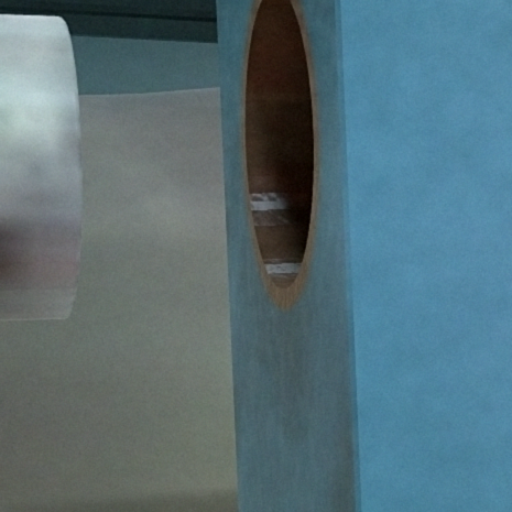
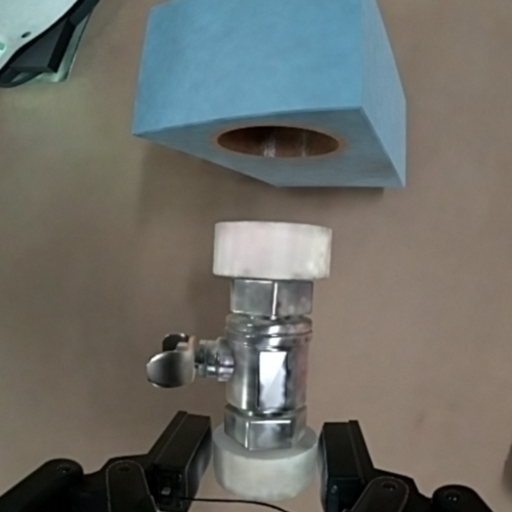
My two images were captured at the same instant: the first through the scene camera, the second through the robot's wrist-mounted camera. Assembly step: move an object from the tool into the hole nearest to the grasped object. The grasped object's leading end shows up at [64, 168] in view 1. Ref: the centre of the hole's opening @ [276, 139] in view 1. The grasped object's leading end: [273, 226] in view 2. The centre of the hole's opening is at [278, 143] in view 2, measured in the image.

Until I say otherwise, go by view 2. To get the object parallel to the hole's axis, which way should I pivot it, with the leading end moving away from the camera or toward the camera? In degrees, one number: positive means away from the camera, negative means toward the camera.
-1

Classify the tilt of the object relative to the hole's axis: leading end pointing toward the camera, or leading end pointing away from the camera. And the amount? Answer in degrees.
away, 1 degree

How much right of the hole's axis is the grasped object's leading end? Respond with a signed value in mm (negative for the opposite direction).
-0.2

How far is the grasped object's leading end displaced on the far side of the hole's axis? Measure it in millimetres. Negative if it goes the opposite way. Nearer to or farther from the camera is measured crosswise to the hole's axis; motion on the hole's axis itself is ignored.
4.2

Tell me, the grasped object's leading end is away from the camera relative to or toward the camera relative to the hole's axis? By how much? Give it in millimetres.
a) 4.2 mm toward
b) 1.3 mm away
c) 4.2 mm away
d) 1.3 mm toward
c

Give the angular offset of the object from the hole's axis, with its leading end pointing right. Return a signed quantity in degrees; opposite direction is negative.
1

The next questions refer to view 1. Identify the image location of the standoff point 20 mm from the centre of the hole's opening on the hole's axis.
[142, 141]

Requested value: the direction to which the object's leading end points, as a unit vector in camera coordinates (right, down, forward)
[0.93, -0.03, 0.37]

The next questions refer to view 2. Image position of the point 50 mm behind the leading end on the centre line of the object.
[267, 357]

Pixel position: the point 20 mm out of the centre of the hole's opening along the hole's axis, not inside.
[275, 196]

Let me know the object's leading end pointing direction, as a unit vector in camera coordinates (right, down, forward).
[0.05, -0.99, -0.14]

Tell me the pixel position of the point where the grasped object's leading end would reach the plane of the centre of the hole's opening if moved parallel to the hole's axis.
[277, 146]

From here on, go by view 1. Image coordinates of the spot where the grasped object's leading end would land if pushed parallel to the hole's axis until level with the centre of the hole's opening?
[275, 165]
